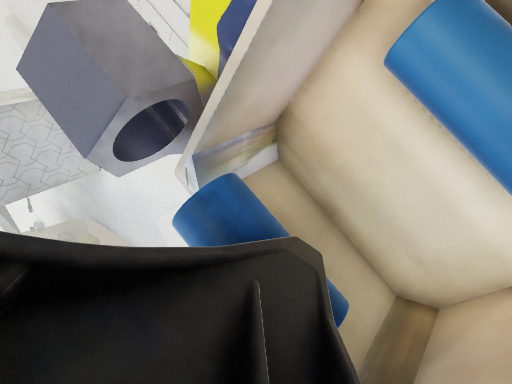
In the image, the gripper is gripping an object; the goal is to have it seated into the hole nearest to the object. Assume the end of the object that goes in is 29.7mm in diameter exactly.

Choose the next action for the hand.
Shift the object 1.7 mm farther from the camera. Then slide it straight in.

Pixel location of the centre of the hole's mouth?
(153, 132)

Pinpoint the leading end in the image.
(204, 198)

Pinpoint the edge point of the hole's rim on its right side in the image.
(188, 106)

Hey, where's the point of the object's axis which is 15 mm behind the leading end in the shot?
(230, 230)

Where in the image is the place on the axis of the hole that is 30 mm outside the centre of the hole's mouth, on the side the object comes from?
(201, 190)

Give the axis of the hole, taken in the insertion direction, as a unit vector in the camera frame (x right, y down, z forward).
[-0.64, -0.75, 0.15]

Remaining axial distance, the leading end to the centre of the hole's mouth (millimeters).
33.3 mm

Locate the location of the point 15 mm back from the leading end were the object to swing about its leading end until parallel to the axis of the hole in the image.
(230, 230)

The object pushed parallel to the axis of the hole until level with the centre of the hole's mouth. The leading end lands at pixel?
(150, 132)

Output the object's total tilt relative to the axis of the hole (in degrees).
1
